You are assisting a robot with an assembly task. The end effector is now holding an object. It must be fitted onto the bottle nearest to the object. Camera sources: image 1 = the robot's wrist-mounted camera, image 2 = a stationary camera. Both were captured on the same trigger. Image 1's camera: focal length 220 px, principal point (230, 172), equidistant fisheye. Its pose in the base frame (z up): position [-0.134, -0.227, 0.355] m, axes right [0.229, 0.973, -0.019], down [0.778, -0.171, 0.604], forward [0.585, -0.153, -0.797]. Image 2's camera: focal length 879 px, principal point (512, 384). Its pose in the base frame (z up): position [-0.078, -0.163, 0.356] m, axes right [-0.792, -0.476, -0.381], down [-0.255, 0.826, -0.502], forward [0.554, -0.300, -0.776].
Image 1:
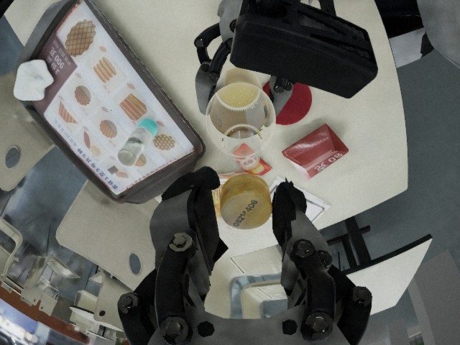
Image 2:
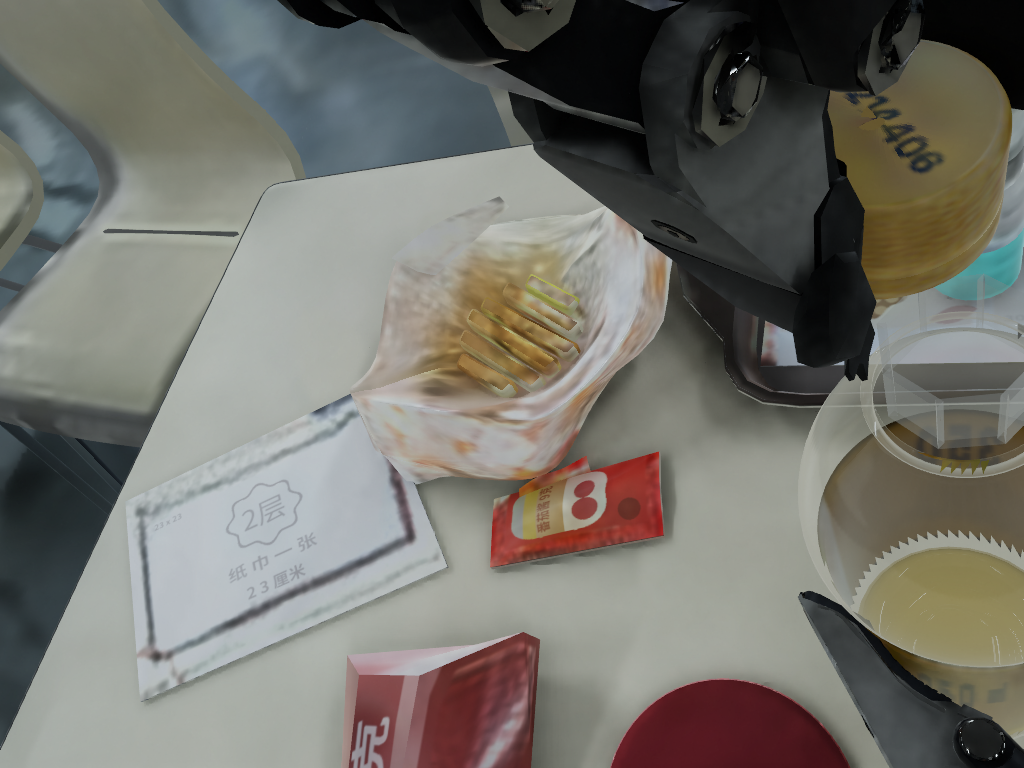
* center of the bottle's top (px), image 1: (243, 155)
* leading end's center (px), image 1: (245, 193)
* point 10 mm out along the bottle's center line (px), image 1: (244, 164)
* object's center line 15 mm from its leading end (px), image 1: (246, 210)
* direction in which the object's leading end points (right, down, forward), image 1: [0.02, -0.56, 0.83]
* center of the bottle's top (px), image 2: (961, 338)
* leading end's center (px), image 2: (877, 211)
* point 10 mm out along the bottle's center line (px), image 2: (962, 299)
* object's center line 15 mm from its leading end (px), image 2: (876, 131)
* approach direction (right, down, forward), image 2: [0.38, 0.50, 0.78]
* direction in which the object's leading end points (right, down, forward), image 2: [0.34, 0.48, 0.81]
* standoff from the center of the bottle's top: 23.7 mm
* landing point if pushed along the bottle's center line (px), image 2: (886, 311)
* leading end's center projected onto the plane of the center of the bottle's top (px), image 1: (244, 169)
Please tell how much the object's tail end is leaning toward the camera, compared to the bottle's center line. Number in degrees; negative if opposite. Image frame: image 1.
3
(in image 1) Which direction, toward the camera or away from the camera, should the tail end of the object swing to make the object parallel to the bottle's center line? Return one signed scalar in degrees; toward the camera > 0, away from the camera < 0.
-3
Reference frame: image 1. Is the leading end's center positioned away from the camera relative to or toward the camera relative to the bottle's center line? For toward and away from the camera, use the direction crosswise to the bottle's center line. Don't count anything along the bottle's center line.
away
